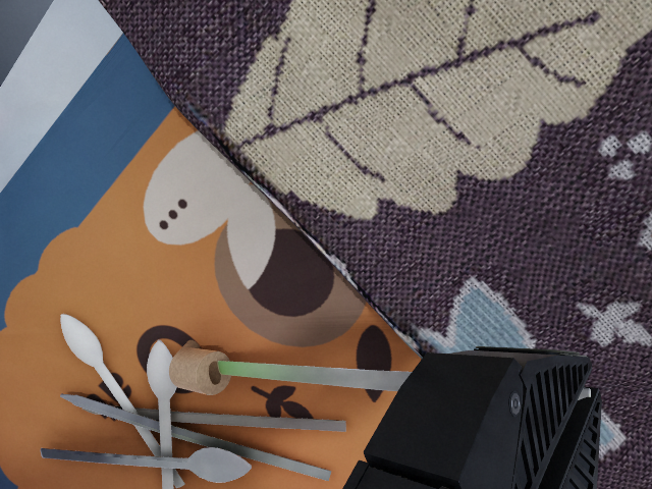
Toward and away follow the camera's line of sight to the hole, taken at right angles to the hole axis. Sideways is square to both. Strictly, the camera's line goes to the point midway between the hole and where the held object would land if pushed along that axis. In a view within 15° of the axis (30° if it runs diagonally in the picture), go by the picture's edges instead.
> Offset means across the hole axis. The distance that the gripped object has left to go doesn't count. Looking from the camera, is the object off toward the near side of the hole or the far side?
Near side
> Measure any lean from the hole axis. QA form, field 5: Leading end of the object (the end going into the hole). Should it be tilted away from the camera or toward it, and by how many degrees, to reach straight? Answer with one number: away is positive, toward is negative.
-2°
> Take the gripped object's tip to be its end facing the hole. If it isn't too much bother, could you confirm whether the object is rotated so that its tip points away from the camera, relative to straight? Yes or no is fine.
Yes
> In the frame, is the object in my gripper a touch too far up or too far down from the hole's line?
up
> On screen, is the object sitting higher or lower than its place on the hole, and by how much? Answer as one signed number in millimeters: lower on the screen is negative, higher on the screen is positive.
+4 mm
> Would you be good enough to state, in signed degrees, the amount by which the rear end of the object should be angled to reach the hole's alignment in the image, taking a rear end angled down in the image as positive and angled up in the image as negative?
+3°
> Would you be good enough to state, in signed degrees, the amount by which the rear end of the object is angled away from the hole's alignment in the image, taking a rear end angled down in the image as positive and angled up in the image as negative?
-3°
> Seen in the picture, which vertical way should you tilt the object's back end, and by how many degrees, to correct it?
Down, 3°
